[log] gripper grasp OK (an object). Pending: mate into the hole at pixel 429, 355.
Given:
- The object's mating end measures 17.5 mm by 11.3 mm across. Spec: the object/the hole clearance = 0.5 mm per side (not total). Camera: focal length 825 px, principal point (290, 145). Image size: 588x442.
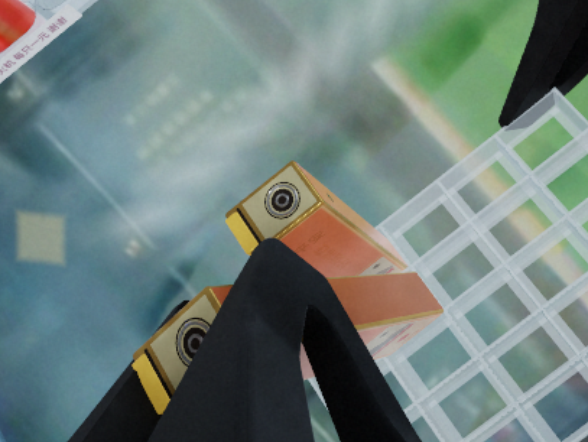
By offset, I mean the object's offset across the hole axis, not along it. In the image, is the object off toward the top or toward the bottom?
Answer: Top
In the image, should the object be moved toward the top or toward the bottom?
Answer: Bottom
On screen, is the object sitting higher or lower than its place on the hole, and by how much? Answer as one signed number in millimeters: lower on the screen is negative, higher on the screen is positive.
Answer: +8 mm
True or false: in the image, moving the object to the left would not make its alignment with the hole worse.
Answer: False
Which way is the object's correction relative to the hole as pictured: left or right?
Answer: Right
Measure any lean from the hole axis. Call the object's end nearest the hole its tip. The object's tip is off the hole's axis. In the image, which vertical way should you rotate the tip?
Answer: Down
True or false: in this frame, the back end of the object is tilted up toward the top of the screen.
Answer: False
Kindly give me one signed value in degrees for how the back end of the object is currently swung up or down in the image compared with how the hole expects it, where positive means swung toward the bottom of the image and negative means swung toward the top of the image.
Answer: +10°
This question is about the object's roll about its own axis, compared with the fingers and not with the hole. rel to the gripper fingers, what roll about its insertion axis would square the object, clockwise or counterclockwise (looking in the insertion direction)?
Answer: clockwise
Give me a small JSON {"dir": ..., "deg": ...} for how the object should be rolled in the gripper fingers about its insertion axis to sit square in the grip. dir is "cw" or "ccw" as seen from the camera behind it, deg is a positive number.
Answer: {"dir": "cw", "deg": 6}
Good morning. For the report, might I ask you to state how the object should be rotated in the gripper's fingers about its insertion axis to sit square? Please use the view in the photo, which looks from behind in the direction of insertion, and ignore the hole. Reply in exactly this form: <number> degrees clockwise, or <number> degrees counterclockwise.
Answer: 6 degrees clockwise
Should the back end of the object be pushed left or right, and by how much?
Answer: Right, 10°
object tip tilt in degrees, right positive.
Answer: 10
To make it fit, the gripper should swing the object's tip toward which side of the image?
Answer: Left
